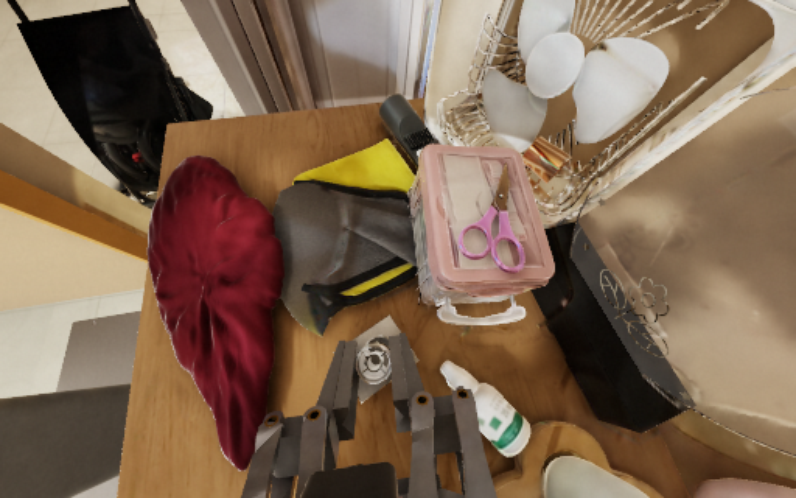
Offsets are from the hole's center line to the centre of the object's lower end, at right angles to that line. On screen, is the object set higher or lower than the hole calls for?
lower

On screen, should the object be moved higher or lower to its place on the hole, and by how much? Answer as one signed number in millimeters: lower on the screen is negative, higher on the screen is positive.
+4.2 mm

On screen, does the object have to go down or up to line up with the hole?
Up

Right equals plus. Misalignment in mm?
-2.6 mm

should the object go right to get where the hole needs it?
yes

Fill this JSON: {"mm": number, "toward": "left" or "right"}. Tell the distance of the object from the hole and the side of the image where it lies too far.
{"mm": 2.6, "toward": "left"}

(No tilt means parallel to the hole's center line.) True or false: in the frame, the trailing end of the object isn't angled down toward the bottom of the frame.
False
